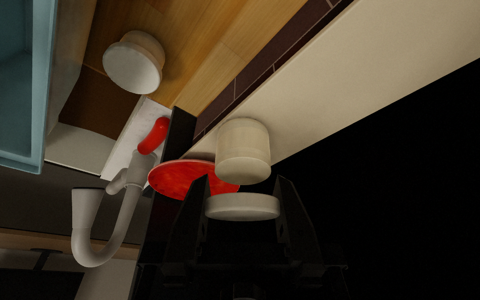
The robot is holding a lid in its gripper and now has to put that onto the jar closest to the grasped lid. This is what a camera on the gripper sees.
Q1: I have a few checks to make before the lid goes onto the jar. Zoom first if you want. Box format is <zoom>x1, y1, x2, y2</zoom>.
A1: <zoom>160, 110, 290, 240</zoom>
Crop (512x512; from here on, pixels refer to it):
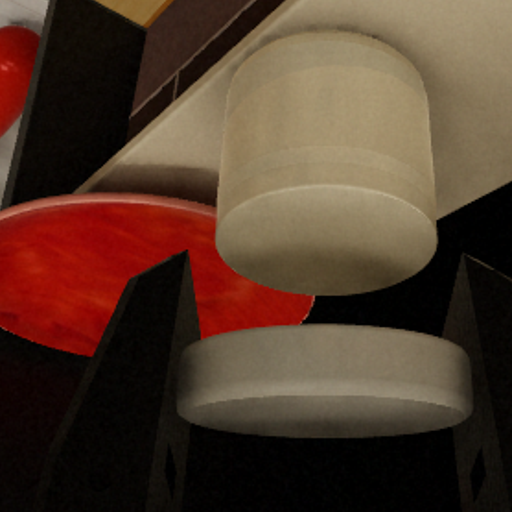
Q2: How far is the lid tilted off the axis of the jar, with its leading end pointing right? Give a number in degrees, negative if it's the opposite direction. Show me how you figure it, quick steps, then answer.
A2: Leading end at (324, 361)
10 mm back along its center line: (324, 428)
If it were straight, that would be at (323, 425)
The difference has a component of 0.4 px right
At about 6.65 px/mm, that's 0.4 / 6.65 = 0.1 mm
Its rear end leans asin(0.1 / 10) = 1° that way, so its leading end points left
Answer: -1
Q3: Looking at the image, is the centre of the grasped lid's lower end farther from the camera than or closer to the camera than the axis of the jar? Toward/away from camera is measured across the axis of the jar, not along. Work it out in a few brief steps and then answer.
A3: Leading end at (324, 361), jar at (326, 248)
Gap along the axis ≈ 21.7 mm
Pushed straight on, it lands at (325, 239)
Its miss has a component of 8.6 px closer to the camera
Scale that way ≈ 2.82 px/mm
Offset = 8.6 / 2.82 = 3.0 mm
Answer: closer
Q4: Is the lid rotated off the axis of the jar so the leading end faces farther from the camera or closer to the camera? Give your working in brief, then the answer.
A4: Leading end at (324, 361)
10 mm back along its center line: (324, 428)
If it were straight, that would be at (323, 425)
The difference has a component of 3.0 px farther from the camera
At about 2.0 px/mm, that's 3.0 / 2.0 = 1.5 mm
Its rear end leans asin(1.5 / 10) = 9° that way, so its leading end points closer to the camera
Answer: closer
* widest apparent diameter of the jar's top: 222 px
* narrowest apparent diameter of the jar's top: 108 px
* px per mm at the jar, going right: 5.7
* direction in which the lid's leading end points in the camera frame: [0.01, -0.89, 0.45]
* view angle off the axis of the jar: 61 degrees
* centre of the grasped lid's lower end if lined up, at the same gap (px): (325, 368)
